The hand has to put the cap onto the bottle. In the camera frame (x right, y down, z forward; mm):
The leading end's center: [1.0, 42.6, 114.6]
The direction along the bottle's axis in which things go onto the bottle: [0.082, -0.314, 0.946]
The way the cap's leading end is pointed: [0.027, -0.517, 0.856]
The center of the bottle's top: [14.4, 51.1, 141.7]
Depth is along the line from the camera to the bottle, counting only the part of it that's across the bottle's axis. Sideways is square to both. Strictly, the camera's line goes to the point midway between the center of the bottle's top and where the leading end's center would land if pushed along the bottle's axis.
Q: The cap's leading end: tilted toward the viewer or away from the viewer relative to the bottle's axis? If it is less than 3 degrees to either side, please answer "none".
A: Toward

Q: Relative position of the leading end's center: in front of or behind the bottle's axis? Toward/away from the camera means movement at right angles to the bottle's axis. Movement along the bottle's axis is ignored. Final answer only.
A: In front

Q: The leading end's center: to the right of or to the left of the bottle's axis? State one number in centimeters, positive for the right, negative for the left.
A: -1.17

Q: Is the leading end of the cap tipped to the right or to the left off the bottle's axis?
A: Left
